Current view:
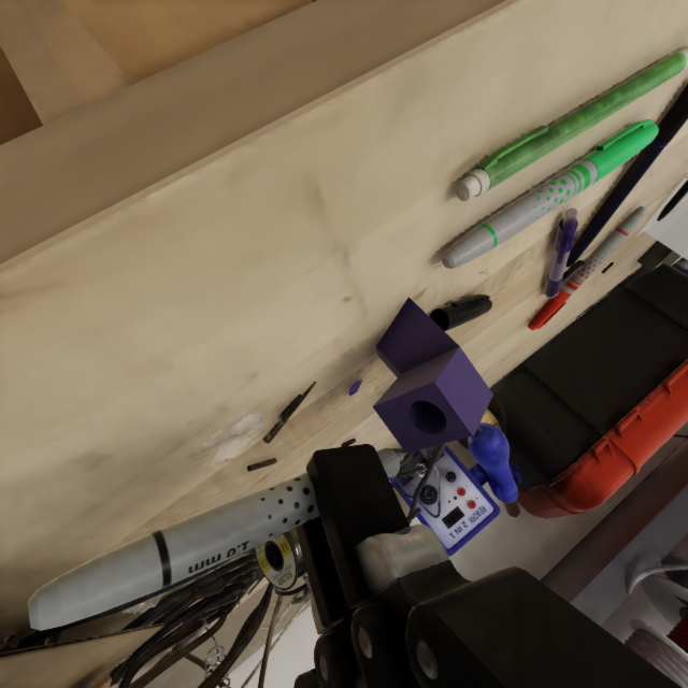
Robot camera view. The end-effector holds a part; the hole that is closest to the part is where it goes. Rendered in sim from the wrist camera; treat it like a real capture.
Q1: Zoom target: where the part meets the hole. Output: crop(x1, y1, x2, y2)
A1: crop(350, 360, 490, 500)
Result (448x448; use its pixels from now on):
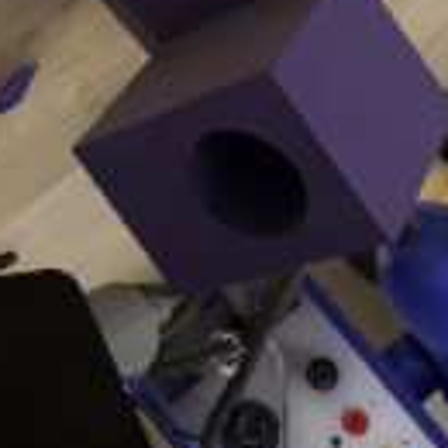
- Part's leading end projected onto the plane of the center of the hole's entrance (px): (233, 205)
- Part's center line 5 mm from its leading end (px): (136, 320)
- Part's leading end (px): (166, 307)
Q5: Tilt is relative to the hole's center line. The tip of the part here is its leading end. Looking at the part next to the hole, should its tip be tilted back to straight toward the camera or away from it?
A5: Its tip should be tilted back toward the camera.
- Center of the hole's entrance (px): (244, 184)
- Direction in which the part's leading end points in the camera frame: [0.77, -0.09, 0.64]
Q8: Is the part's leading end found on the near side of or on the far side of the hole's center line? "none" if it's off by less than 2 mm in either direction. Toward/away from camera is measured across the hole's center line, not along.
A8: Far side
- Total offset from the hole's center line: 4 mm
